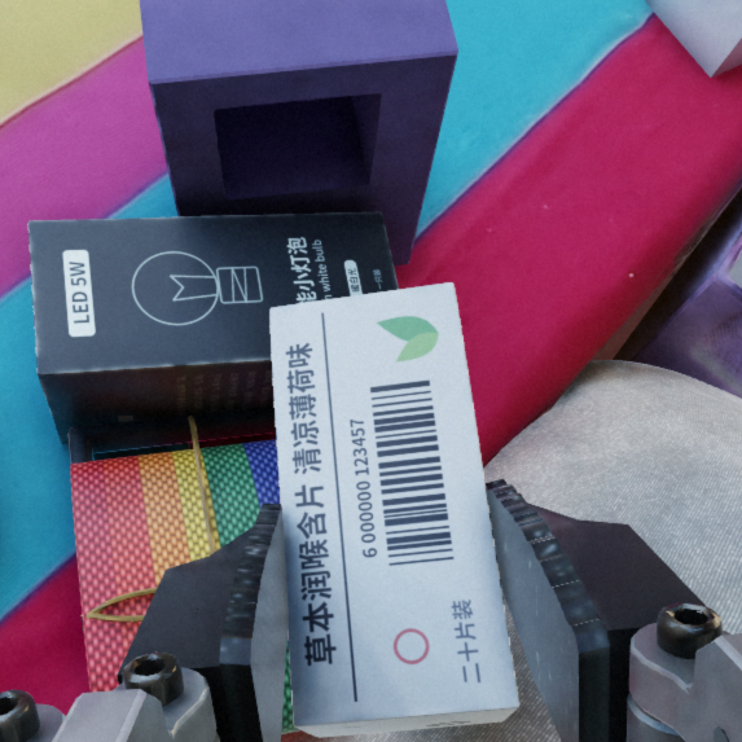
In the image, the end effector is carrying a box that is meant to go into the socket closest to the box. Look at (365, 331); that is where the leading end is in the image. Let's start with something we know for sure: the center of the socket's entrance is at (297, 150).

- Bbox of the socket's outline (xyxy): [212, 92, 382, 200]

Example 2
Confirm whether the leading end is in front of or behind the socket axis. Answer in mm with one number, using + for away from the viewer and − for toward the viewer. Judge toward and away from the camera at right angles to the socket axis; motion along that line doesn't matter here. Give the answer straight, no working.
-7.8
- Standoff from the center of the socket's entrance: 51.8 mm
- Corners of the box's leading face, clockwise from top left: (268, 305), (454, 279), (450, 354), (291, 375)

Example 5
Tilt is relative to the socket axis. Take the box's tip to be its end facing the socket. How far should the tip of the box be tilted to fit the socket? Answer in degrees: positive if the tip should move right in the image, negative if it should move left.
-4°

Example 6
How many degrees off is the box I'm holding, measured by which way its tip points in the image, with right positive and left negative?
4°
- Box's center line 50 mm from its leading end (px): (392, 582)
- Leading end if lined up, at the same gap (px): (334, 356)

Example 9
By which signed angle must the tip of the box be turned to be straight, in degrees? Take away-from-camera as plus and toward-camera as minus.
-4°

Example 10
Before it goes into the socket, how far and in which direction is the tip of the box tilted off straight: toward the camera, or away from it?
4° away from the camera

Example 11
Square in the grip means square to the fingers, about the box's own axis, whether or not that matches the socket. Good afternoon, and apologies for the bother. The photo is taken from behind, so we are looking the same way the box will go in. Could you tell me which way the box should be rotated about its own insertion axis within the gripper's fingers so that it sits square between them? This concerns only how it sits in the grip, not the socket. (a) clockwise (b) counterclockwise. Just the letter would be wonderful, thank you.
a

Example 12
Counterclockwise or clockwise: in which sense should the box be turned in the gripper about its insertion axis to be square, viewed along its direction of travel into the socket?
Clockwise

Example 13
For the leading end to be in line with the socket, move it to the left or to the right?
Left

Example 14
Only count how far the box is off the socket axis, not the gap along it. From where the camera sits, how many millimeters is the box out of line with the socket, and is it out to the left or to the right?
7.0 mm, to the right
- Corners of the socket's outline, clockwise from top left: (212, 109), (382, 92), (370, 185), (224, 200)

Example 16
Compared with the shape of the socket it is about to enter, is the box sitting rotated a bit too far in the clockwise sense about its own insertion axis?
No

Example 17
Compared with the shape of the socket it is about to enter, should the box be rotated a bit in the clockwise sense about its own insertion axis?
Yes
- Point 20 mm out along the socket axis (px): (311, 225)

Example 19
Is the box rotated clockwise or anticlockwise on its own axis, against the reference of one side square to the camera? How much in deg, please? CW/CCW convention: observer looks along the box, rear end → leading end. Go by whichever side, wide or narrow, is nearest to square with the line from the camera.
Anticlockwise, 1°
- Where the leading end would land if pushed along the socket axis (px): (324, 117)
